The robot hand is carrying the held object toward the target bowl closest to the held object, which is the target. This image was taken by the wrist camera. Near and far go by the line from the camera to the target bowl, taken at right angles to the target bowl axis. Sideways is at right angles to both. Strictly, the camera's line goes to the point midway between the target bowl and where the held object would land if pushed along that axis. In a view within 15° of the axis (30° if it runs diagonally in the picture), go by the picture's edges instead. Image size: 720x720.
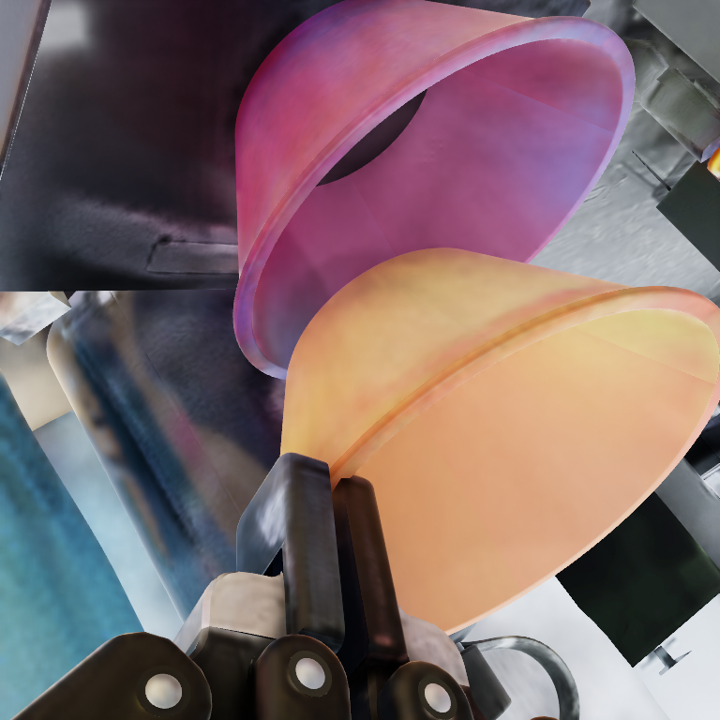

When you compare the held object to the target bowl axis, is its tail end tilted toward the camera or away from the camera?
Toward
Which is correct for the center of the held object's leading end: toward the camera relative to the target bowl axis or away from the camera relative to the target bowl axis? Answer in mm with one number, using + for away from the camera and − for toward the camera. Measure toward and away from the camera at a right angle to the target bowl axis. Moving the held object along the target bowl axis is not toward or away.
7.8
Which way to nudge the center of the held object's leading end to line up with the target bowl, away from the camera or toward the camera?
Toward
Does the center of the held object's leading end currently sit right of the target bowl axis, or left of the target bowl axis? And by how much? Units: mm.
28.0 mm left
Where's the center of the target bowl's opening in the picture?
(443,233)
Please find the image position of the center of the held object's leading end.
(393,342)
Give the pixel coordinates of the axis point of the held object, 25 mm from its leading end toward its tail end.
(442,407)
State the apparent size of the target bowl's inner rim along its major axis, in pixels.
452
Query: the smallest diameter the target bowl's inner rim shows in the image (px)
200
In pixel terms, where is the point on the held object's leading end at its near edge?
(338,284)
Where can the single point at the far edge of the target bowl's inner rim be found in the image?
(481,299)
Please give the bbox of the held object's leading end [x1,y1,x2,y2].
[285, 245, 493, 426]
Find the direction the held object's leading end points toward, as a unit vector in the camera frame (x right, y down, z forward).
[-0.45, -0.66, 0.60]
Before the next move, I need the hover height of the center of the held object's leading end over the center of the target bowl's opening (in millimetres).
12.6
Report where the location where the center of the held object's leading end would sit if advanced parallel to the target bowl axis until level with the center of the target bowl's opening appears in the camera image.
(368,308)
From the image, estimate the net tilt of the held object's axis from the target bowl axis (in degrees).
15
